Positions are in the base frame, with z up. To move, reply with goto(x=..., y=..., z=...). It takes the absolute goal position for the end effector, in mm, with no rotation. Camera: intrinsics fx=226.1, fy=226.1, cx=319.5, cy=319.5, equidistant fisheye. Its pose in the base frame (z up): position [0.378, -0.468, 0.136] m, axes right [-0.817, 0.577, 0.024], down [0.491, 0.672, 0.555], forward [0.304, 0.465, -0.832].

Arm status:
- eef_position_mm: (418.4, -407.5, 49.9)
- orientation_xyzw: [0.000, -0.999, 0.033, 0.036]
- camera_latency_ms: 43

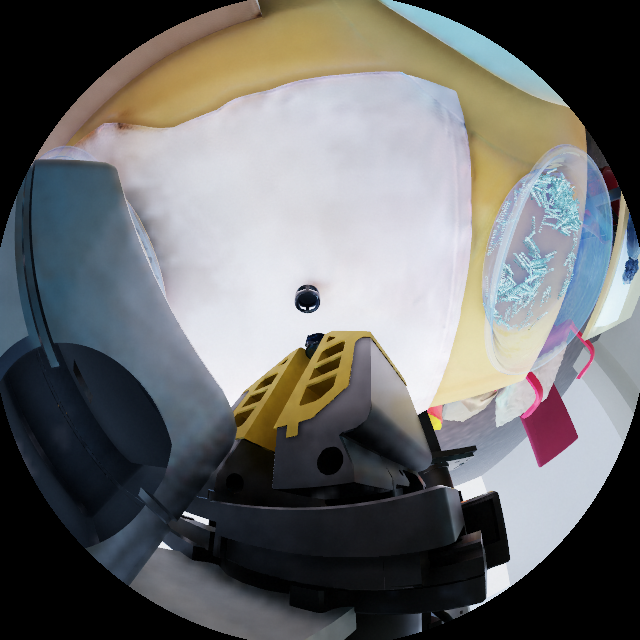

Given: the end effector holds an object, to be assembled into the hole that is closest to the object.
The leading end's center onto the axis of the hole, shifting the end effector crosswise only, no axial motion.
goto(x=421.5, y=-414.2, z=49.9)
